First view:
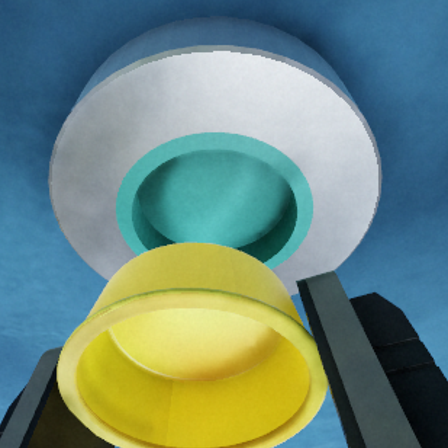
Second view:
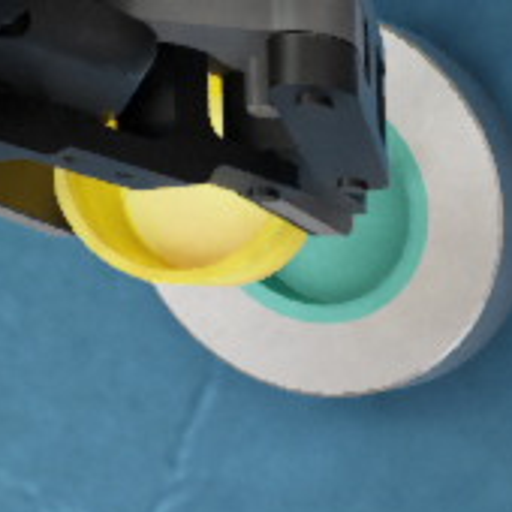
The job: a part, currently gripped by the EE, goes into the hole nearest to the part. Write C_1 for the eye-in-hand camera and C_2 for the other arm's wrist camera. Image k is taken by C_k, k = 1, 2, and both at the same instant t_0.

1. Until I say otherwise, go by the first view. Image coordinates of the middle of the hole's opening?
[214, 223]
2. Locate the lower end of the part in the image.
[196, 320]
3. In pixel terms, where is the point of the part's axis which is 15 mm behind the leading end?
[193, 378]
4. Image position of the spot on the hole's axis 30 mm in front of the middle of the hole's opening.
[214, 313]
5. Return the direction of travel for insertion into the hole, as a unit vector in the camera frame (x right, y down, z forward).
[0.01, -0.74, 0.67]
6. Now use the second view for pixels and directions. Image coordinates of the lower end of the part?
[218, 189]
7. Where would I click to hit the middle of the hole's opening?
[311, 204]
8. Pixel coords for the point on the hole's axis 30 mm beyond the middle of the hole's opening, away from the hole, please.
[242, 198]
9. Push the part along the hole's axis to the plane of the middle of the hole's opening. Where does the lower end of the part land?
[294, 196]
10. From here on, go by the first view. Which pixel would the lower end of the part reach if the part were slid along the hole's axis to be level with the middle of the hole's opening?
[199, 222]
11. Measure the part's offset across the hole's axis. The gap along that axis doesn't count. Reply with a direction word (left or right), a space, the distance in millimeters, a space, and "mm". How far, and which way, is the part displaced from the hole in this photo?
left 4.1 mm
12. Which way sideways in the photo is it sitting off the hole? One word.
left
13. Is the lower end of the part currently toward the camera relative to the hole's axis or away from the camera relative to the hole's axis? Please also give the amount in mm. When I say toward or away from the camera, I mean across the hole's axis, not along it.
toward, 0.2 mm
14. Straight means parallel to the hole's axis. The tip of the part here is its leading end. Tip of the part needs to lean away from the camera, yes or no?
No
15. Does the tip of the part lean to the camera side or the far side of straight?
It leans to the far side, by 13°.
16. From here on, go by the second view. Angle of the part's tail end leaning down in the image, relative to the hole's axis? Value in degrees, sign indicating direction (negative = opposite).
-12
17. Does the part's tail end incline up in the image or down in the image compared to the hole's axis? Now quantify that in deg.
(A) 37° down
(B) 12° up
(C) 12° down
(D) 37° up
B
